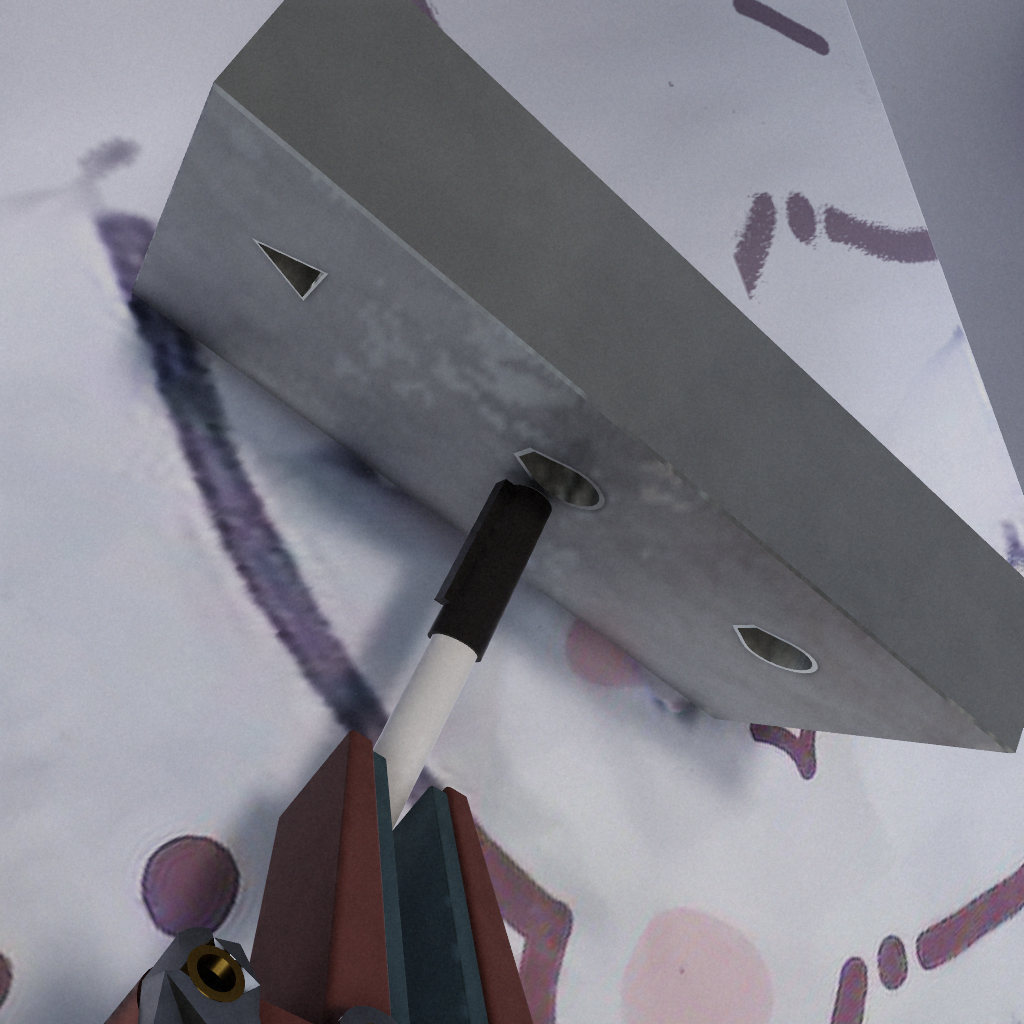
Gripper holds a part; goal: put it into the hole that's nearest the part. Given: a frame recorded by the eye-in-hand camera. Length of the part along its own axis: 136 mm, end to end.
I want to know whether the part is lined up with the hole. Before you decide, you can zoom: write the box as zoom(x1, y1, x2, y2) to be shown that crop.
zoom(370, 380, 640, 650)
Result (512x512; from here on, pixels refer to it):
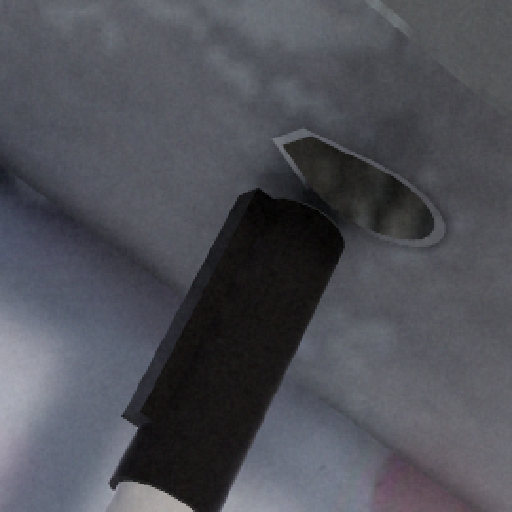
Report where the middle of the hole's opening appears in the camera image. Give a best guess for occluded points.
x=359, y=190
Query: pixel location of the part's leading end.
x=296, y=217
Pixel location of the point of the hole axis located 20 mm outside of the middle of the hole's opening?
x=265, y=359
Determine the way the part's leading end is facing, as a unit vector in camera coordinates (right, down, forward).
[0.41, -0.81, 0.43]
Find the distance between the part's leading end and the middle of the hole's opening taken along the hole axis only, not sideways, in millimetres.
2.0 mm
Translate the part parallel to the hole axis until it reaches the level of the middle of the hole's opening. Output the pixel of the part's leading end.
x=305, y=201
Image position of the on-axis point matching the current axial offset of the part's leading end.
x=350, y=206
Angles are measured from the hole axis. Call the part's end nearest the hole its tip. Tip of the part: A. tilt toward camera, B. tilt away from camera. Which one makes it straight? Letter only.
A
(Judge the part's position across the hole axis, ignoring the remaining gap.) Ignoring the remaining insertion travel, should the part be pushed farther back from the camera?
No.
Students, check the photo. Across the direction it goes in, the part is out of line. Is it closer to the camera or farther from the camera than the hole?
Farther
